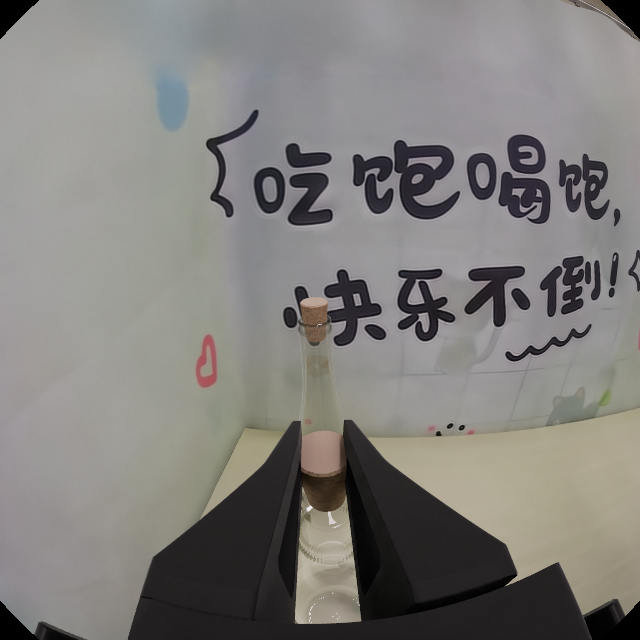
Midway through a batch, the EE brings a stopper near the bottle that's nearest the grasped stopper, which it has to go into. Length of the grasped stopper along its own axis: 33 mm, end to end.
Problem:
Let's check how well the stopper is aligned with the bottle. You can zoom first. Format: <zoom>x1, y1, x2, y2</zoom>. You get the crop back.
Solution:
<zoom>250, 440, 400, 590</zoom>
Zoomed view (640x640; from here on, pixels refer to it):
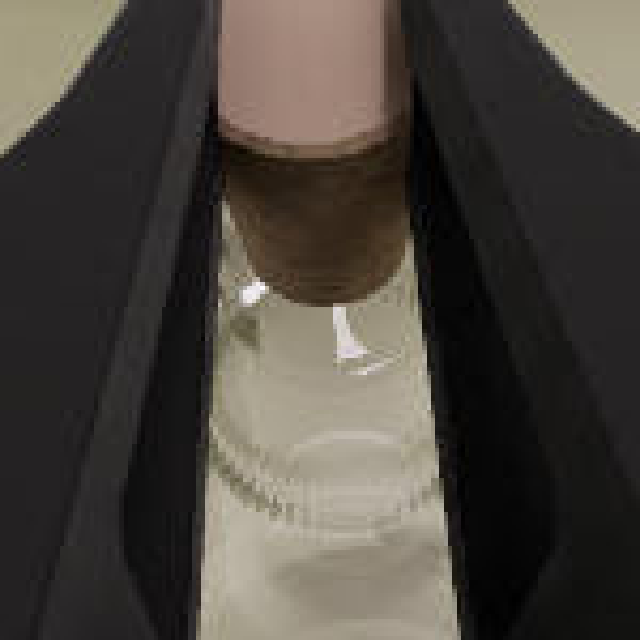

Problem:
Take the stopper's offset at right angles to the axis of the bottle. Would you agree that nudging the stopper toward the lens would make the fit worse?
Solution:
No

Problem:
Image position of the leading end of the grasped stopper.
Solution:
[326, 243]

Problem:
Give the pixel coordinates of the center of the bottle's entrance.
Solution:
[337, 356]

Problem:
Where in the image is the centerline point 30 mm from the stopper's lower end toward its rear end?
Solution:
[313, 71]

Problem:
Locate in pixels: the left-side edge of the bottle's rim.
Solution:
[225, 363]

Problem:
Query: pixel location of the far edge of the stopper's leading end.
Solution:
[321, 179]

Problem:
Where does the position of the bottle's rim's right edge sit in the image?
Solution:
[450, 346]

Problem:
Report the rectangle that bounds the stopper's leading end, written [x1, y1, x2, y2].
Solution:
[245, 179, 408, 311]

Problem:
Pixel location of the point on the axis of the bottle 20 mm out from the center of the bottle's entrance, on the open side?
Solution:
[330, 260]

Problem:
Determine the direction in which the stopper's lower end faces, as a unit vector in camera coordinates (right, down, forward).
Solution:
[0.05, 0.91, 0.41]

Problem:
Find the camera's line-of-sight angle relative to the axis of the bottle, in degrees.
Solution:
27°

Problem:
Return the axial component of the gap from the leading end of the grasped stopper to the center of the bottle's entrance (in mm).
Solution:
3 mm

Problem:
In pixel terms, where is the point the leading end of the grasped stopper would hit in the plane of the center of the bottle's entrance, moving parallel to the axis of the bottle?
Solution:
[327, 255]

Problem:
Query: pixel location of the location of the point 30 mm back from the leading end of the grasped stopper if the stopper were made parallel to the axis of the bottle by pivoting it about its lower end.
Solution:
[312, 68]
